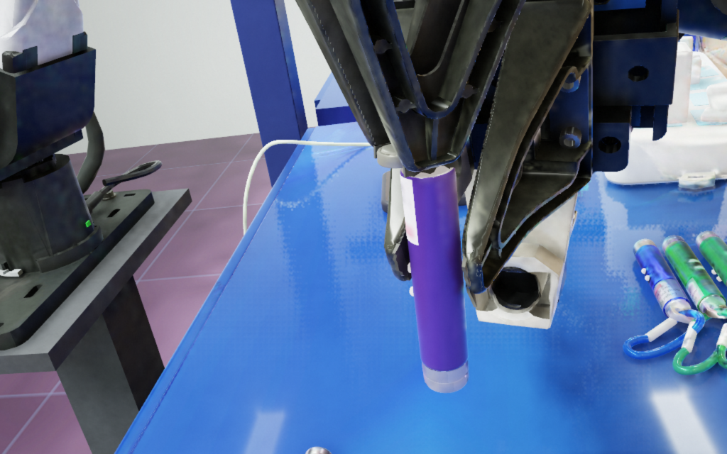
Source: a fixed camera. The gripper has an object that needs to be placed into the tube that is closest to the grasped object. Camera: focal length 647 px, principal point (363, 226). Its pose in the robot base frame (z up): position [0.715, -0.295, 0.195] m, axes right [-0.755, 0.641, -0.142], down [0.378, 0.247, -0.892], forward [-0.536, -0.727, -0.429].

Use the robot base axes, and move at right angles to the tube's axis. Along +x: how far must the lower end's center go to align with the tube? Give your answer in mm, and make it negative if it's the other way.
-5.1
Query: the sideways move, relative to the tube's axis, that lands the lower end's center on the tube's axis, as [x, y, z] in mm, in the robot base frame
[-5.1, 4.7, 0.0]
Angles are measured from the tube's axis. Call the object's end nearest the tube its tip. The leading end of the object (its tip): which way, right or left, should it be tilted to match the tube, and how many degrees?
Right, 5°
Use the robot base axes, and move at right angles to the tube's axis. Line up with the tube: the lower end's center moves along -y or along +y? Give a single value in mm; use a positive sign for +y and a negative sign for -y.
4.7
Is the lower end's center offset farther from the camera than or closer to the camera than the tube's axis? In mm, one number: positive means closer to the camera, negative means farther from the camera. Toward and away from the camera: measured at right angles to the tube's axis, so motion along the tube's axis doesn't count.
-0.1
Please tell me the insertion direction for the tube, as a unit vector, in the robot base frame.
[0.00, 0.00, -1.00]
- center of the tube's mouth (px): (427, 168)
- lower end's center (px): (396, 162)
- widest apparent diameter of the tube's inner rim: 47 px
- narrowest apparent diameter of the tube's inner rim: 17 px
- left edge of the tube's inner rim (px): (404, 170)
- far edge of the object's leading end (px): (396, 155)
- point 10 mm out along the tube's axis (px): (423, 126)
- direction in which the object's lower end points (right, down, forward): [0.05, 0.90, 0.44]
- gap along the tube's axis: 2.4 mm
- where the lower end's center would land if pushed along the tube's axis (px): (397, 171)
